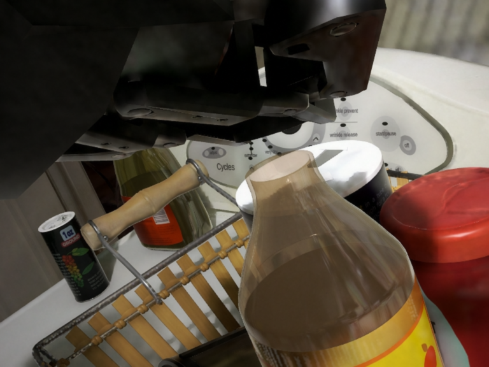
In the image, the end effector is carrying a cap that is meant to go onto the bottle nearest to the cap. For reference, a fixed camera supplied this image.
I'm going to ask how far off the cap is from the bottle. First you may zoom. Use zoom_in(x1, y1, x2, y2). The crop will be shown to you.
zoom_in(200, 60, 340, 200)
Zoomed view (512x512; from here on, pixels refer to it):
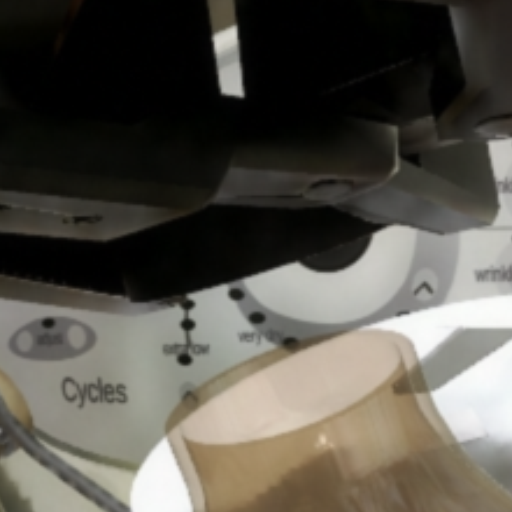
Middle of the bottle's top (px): (287, 386)
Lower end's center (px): (269, 259)
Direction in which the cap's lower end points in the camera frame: [0.31, 0.94, 0.15]
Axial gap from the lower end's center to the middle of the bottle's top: 10.0 mm
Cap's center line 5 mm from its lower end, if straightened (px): (254, 214)
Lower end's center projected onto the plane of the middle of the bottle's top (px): (299, 345)

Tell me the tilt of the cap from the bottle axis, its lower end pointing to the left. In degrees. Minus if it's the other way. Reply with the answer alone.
2

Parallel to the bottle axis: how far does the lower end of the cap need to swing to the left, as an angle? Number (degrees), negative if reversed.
-2

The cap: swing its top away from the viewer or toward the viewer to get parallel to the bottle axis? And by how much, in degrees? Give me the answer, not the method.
Toward, 12 degrees

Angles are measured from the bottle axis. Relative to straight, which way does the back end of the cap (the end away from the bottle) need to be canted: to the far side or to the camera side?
Camera side

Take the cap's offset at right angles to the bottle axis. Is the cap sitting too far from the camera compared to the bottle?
Yes

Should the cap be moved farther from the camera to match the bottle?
No
